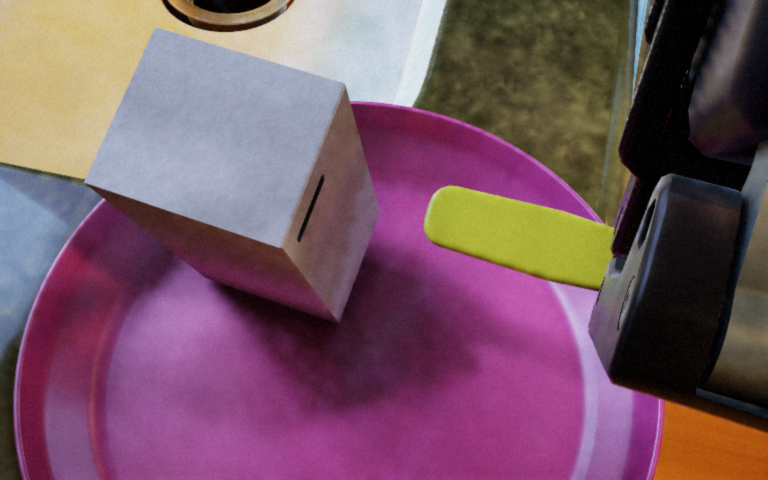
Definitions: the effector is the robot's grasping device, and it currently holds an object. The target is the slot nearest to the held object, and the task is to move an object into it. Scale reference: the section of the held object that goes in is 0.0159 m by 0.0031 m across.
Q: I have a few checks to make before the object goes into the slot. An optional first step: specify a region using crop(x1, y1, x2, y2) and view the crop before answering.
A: crop(180, 0, 590, 410)
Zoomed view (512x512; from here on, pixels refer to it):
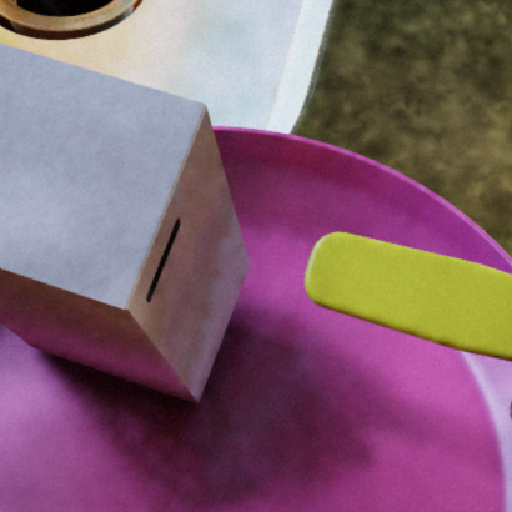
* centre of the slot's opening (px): (163, 259)
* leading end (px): (308, 262)
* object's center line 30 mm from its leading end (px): (471, 308)
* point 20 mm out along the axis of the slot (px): (266, 293)
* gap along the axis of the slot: 25.2 mm
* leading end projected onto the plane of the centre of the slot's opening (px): (179, 221)
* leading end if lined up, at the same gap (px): (294, 302)

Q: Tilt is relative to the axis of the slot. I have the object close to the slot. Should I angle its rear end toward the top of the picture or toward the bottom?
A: Bottom

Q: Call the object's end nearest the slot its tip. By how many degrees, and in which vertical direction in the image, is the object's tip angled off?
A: 1.7° down

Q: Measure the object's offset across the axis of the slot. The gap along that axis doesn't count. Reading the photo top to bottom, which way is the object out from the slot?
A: Toward the top

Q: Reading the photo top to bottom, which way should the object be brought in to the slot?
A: Toward the bottom

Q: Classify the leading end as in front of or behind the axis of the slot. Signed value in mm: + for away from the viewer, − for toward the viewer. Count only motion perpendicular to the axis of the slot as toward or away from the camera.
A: +2.5
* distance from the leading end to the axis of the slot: 8.0 mm
